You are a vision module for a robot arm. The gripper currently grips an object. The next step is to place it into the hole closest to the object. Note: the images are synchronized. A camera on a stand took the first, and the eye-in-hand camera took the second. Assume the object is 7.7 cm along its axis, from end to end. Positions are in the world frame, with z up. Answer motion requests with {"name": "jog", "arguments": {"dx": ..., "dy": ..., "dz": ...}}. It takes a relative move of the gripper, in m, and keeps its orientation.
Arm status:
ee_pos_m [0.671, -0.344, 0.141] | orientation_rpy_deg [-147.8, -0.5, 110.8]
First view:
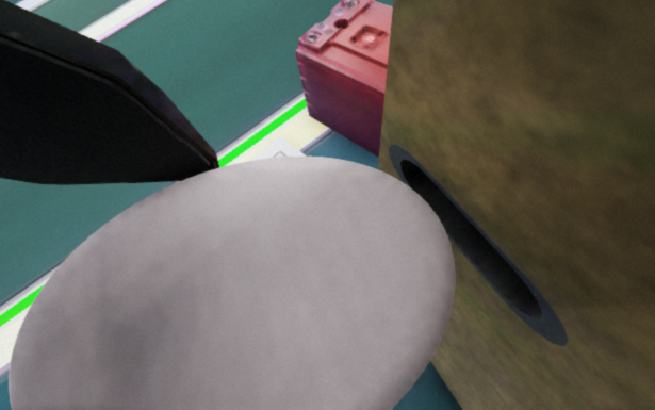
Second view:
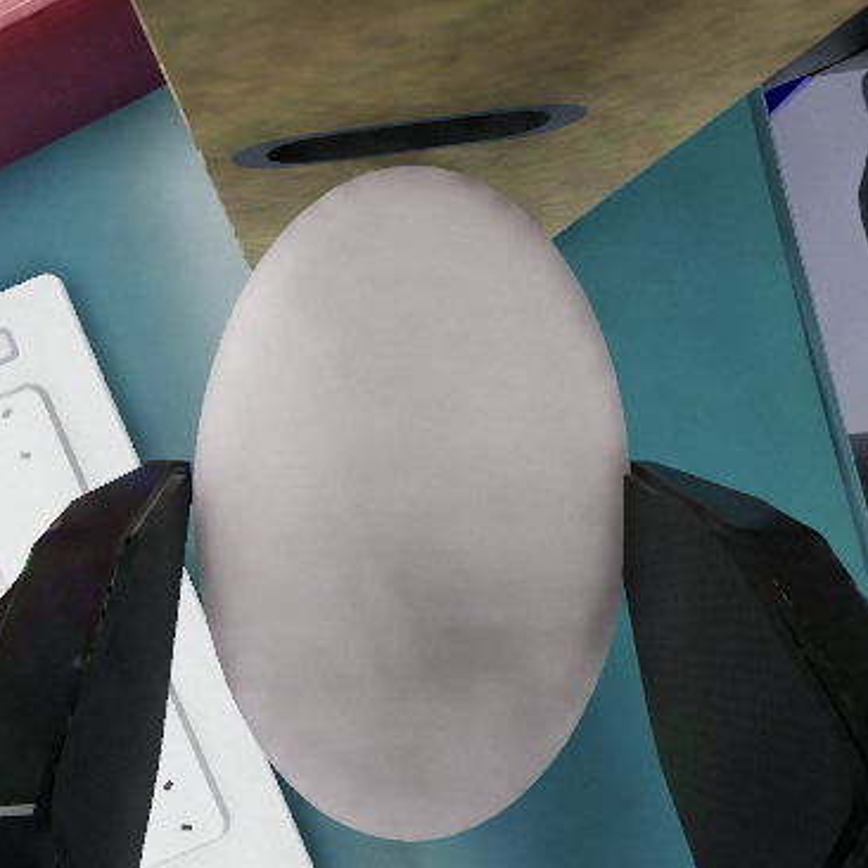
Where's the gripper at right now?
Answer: [0.671, -0.344, 0.141]
